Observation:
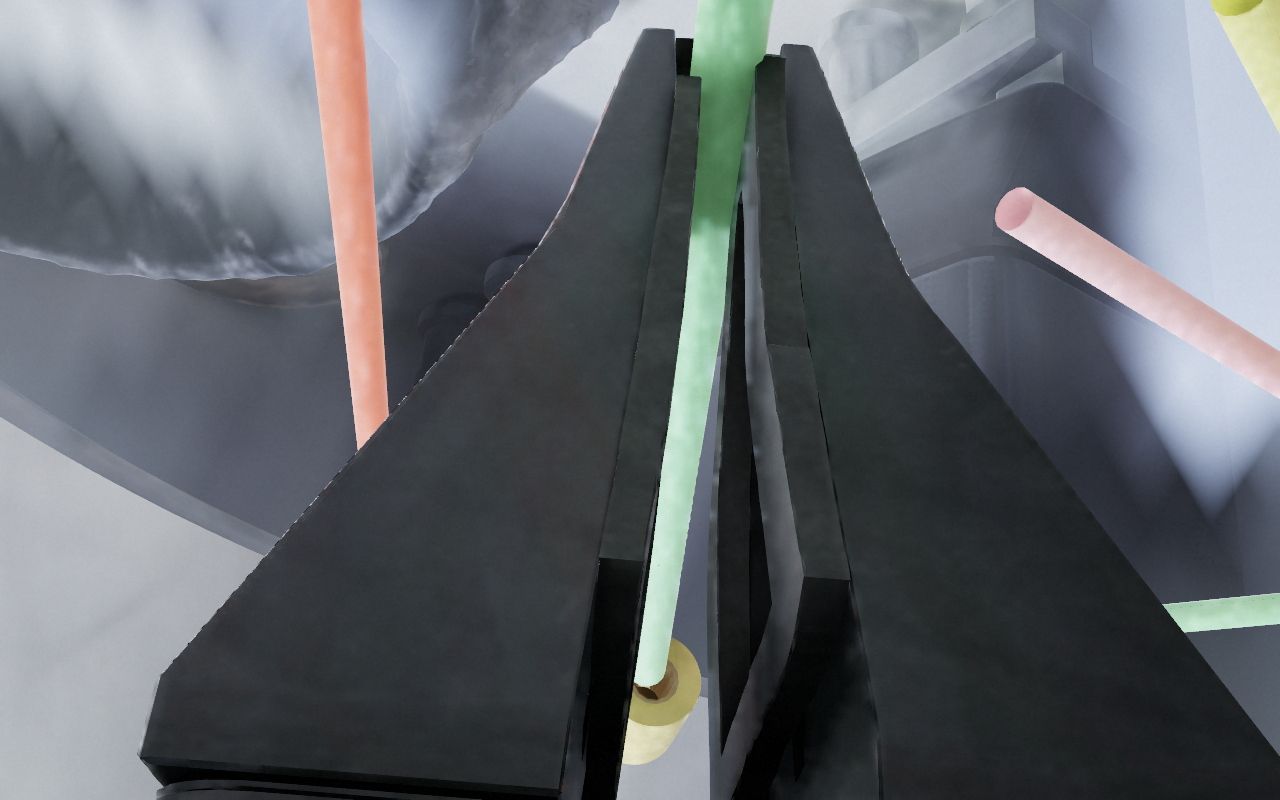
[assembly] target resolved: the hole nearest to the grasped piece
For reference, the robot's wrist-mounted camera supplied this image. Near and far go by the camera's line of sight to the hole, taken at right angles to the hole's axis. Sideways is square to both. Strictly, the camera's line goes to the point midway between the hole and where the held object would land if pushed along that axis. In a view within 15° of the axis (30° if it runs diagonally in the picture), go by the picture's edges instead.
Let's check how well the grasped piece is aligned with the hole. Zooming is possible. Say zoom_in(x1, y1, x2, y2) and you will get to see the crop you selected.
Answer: zoom_in(580, 580, 720, 720)
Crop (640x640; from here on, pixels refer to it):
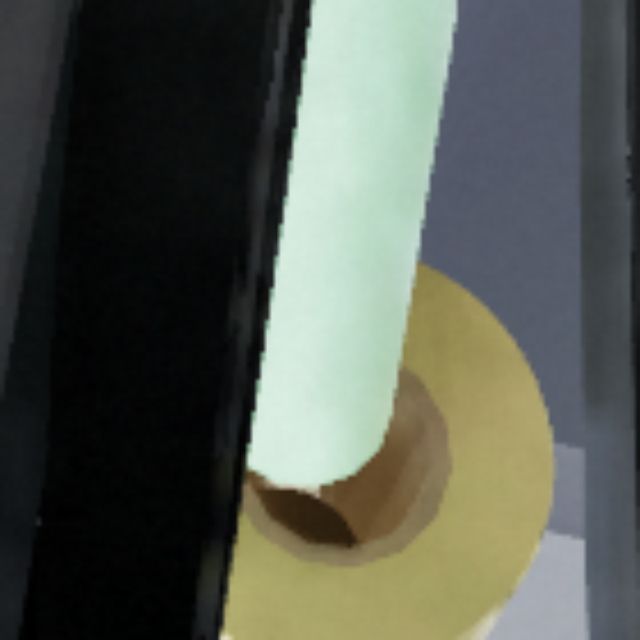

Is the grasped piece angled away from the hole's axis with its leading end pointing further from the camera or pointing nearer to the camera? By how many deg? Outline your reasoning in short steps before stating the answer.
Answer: If it were straight, the grasped piece would be seen about 17° from end-on
It's seen about 22° from end-on
Its tail end leans 22 - 17 = 5° further from the camera, so its leading end points nearer to the camera
Answer: 5° nearer

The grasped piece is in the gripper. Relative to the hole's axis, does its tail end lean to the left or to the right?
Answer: left
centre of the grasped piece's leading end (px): (303, 404)
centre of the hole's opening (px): (338, 453)
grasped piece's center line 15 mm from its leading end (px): (327, 228)
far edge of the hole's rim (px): (378, 370)
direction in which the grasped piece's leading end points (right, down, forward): [-0.05, 0.53, 0.85]
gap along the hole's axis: 4.8 mm
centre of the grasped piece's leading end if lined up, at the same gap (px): (356, 417)
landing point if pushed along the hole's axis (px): (286, 441)
